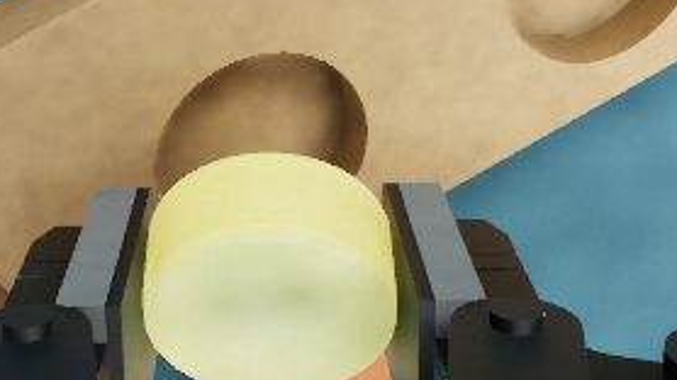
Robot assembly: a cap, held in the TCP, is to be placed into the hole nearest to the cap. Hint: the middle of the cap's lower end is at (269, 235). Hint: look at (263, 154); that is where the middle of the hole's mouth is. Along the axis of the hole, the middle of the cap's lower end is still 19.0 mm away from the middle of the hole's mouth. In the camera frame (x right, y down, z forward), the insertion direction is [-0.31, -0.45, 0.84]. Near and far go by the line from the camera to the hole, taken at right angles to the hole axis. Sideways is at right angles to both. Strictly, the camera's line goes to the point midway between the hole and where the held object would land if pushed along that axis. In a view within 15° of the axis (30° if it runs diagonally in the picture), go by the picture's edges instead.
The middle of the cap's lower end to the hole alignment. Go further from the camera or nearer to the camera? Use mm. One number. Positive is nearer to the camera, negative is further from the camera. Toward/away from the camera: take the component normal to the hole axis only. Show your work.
Leading end at (269, 235), hole at (263, 154)
Gap along the axis ≈ 19.0 mm
Pushed straight in, it lands at (221, 158)
Its miss has a component of 19.3 px nearer to the camera
Scale that way ≈ 6.06 px/mm
Offset = 19.3 / 6.06 = 3.2 mm
So: -3.2

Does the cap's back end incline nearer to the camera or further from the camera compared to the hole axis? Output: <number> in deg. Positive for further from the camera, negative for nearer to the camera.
2

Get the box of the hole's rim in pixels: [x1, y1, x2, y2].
[154, 52, 367, 249]

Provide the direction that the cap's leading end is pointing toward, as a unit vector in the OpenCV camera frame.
[0.03, -0.65, 0.76]
